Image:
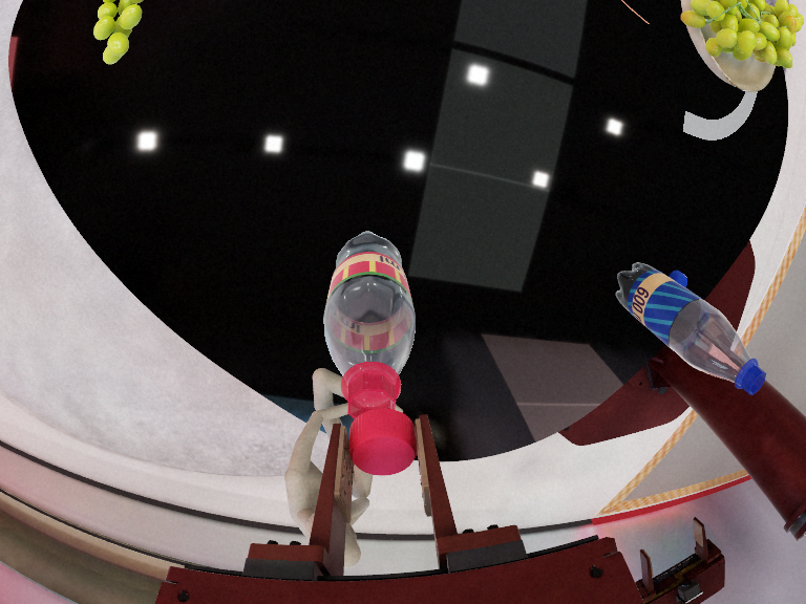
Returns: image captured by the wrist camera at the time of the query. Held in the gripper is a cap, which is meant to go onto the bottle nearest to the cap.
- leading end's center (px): [382, 431]
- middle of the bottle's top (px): [371, 407]
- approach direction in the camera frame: [-0.09, -0.43, 0.90]
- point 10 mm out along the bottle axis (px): [372, 421]
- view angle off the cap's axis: 46°
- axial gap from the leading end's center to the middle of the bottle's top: 14 mm
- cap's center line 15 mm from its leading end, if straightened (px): [383, 455]
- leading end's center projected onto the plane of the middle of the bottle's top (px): [380, 412]
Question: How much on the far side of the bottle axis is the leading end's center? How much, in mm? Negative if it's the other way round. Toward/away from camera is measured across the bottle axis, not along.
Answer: +3
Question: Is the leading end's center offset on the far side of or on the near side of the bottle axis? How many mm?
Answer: far side, 3 mm
